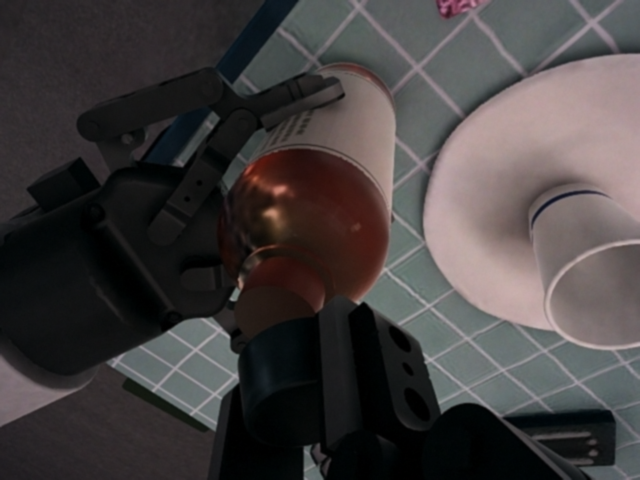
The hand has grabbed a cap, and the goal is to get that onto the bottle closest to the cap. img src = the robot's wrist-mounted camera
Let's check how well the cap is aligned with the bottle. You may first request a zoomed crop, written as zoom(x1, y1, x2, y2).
zoom(160, 220, 410, 470)
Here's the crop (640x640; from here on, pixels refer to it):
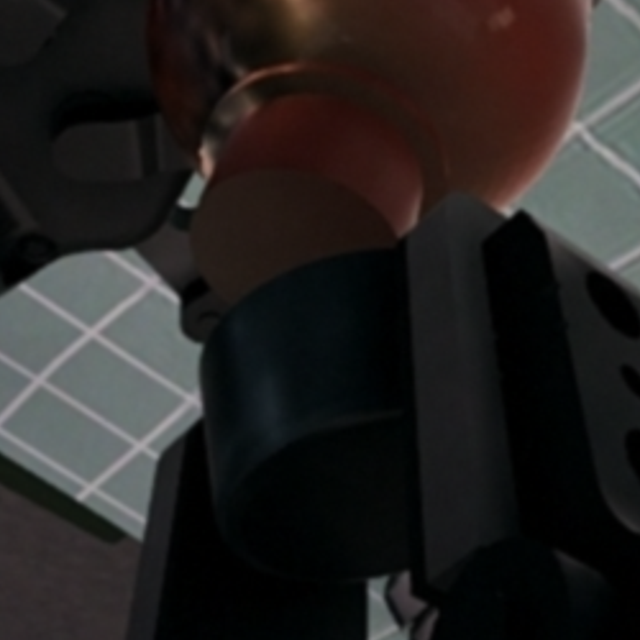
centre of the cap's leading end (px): [355, 349]
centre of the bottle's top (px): [295, 255]
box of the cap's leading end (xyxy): [197, 246, 505, 439]
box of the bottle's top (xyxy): [189, 169, 403, 333]
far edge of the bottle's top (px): [275, 328]
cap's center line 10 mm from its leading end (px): [375, 439]
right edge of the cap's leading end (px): [500, 344]
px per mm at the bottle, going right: 8.8
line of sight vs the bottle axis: 45 deg
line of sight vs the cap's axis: 56 deg
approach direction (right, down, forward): [0.15, -0.54, 0.82]
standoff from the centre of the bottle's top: 17 mm
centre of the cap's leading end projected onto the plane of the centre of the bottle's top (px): [385, 233]

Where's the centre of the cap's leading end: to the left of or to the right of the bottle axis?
right

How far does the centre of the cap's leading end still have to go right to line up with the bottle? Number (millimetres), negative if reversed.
-9

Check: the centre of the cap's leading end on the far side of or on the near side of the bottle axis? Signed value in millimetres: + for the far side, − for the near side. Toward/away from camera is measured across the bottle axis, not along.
-7

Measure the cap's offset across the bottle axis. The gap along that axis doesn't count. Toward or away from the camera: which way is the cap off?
Toward the camera

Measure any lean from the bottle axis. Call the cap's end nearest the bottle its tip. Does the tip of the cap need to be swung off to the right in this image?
Yes.

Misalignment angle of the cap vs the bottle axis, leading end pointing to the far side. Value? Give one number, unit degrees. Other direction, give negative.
-3

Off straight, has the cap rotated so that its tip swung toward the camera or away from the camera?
Toward the camera
